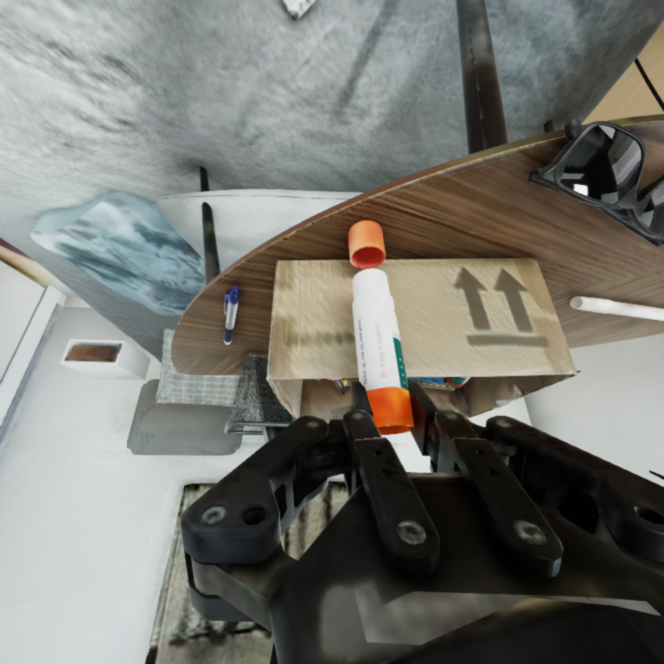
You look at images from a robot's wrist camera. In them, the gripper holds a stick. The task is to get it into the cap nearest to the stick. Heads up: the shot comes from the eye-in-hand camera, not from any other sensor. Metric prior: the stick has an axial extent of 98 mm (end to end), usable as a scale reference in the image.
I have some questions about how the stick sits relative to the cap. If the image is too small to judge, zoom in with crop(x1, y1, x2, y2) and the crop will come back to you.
crop(250, 170, 470, 390)
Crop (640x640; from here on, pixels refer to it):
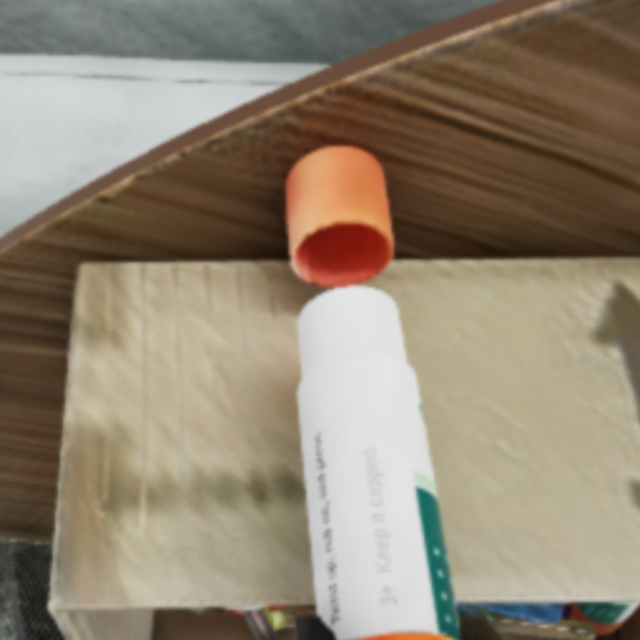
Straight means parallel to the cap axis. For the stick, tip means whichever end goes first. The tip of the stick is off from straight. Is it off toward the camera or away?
away
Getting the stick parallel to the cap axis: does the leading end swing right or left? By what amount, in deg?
Right, 1°
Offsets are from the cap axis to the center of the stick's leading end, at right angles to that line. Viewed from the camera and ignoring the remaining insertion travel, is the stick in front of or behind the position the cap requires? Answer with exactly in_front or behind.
in_front
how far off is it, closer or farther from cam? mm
closer, 7.4 mm
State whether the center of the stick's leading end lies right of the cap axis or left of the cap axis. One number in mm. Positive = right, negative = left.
-0.1
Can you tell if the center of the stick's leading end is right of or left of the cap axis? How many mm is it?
Left, 0.1 mm
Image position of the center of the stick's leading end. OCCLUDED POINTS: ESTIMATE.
(347, 320)
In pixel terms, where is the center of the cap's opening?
(341, 256)
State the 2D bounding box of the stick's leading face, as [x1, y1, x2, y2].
[297, 286, 397, 351]
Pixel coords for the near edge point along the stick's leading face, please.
(344, 287)
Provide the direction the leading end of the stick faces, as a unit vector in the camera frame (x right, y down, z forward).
[-0.04, -0.87, 0.49]
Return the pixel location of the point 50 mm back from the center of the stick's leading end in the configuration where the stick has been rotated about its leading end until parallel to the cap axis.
(367, 519)
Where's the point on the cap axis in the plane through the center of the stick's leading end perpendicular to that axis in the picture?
(349, 338)
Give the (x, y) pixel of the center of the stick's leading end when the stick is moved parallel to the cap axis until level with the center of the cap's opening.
(339, 236)
